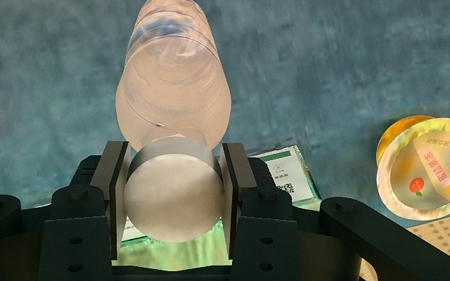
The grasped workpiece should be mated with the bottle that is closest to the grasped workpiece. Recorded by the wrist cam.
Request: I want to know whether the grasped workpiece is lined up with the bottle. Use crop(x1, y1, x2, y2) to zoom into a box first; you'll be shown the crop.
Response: crop(100, 80, 280, 260)
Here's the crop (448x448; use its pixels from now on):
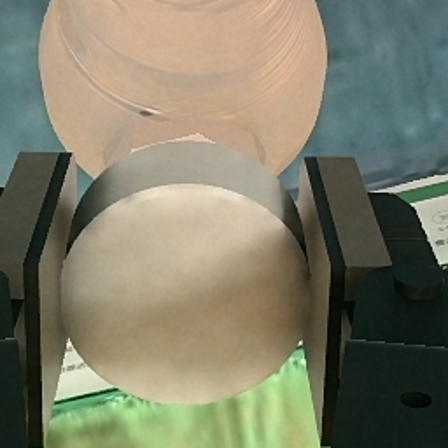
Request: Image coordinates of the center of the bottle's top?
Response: [186, 211]
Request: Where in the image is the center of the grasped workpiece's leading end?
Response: [187, 248]
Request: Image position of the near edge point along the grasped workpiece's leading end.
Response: [186, 140]
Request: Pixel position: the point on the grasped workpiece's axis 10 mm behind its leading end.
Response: [186, 286]
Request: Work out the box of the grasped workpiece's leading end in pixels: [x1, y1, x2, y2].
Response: [69, 141, 304, 349]
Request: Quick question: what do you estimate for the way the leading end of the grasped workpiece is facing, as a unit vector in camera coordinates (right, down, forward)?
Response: [-0.08, -0.39, 0.92]
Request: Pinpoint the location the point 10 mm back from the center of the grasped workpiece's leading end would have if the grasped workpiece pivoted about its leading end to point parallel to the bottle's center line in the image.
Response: [187, 288]
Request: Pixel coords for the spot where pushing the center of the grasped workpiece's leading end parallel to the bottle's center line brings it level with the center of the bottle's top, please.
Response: [186, 178]
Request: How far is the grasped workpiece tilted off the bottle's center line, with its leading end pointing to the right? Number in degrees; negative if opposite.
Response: 0.7
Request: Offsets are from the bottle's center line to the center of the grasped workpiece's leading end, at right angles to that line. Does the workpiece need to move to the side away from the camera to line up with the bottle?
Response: Yes
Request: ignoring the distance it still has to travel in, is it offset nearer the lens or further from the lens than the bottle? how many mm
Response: nearer the lens, 5.4 mm
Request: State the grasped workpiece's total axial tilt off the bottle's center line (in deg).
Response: 1.7
